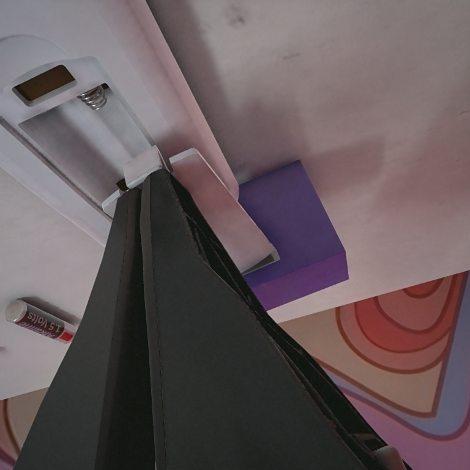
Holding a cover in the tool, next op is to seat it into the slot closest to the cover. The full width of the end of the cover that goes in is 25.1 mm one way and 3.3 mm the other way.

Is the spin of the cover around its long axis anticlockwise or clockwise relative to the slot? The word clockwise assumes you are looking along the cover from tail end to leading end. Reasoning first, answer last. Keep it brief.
Across its leading end, its midline runs from [221, 280] to [267, 255]
Matched to the slot, that would run from [220, 278] to [268, 256]
So it's rolled about 5° anticlockwise
So: anticlockwise
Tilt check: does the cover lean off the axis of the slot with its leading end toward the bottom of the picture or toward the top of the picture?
up
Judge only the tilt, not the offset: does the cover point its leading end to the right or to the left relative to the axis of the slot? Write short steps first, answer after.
Leading end at [244, 267]
50 mm back along its center line: [171, 200]
If it were straight, that would be at [190, 190]
The difference has a component of 18.5 px to the left
At about 3.9 px/mm, that's 18.5 / 3.9 = 4.7 mm
Its tail end leans asin(4.7 / 50) = 5° that way, so its leading end points to the right
So: right
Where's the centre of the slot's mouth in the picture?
[234, 268]
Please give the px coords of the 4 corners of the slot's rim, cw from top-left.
[194, 275], [268, 245], [274, 261], [199, 291]
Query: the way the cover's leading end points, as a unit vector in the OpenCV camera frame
[0.37, 0.39, 0.84]
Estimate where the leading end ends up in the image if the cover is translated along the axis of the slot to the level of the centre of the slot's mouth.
[244, 268]
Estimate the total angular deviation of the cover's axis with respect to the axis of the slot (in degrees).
6
